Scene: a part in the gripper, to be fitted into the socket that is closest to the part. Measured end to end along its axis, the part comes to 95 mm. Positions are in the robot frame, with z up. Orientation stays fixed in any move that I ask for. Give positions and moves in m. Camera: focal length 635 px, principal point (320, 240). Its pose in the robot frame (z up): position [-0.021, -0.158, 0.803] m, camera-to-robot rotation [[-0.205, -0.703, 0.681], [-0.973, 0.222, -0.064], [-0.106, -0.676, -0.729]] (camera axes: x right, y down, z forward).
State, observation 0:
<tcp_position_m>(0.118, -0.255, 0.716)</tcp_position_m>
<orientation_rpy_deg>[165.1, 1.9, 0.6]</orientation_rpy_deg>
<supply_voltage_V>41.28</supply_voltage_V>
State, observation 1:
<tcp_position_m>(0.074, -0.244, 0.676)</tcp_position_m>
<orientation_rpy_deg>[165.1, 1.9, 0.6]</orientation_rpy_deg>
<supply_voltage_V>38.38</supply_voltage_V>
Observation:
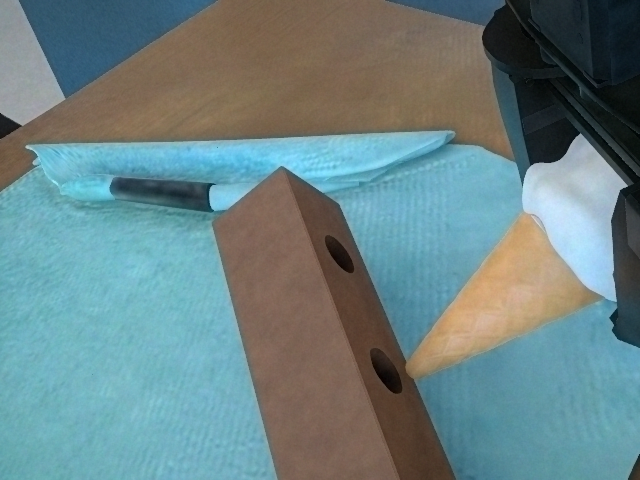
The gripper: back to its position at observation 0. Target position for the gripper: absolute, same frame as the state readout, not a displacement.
(0.118, -0.255, 0.716)
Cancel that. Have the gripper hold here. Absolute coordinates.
(0.074, -0.244, 0.676)
